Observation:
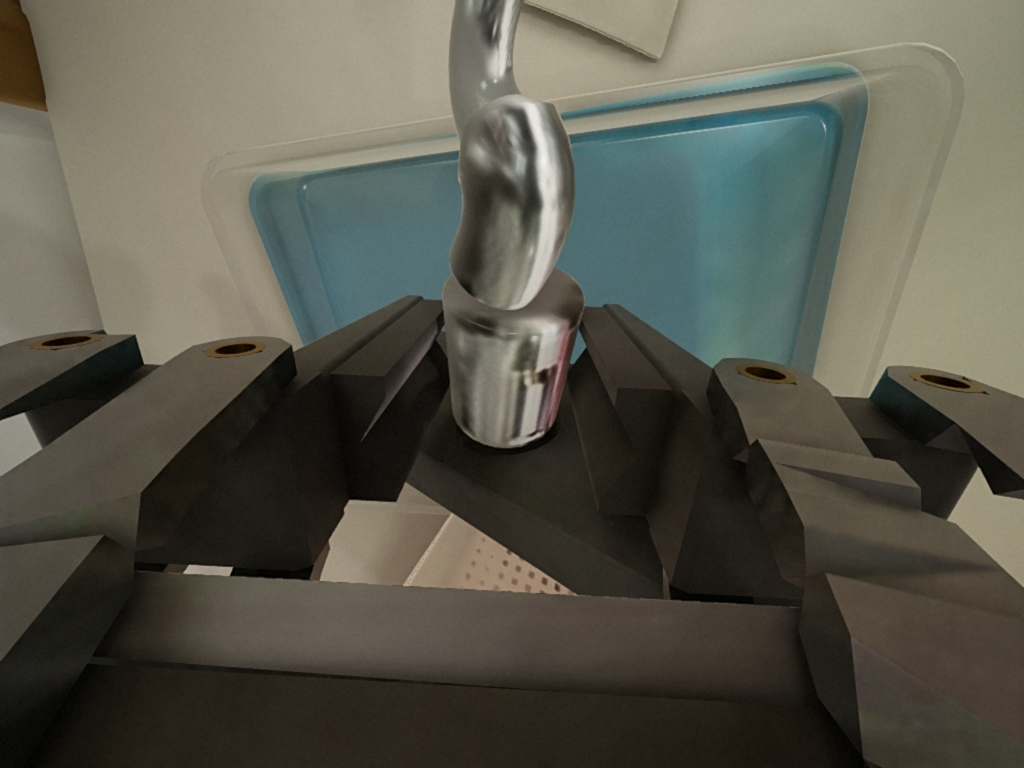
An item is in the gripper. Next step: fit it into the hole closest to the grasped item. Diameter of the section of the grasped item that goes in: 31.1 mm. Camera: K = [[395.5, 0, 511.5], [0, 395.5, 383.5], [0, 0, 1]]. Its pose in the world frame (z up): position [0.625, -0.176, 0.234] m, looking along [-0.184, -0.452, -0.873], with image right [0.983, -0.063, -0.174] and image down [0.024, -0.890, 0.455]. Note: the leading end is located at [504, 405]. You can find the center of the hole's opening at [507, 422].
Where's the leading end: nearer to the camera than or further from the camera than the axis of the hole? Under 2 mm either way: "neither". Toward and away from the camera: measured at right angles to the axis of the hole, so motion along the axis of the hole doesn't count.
neither
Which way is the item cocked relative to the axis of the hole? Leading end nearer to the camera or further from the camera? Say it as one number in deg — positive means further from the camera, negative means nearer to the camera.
20
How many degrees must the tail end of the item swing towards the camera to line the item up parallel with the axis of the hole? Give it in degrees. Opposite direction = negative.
-20
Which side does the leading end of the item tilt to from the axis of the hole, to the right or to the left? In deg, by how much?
Left, 6°
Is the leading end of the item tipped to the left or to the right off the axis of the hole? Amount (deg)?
Left, 6°
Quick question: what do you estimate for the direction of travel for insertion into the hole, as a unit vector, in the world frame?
[0.00, -1.00, 0.00]
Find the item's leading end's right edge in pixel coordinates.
[556, 405]
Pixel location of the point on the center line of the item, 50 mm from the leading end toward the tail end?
[518, 249]
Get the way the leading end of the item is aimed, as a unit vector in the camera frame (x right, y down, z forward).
[-0.07, 0.69, 0.72]
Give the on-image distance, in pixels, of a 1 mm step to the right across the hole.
3.3
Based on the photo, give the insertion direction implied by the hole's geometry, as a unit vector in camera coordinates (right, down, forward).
[0.06, 0.89, 0.45]
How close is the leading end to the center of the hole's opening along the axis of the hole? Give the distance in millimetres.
6 mm
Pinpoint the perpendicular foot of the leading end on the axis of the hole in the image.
[505, 405]
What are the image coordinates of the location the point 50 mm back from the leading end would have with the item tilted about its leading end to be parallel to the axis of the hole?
[489, 226]
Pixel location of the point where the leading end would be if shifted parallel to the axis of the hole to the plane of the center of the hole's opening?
[505, 422]
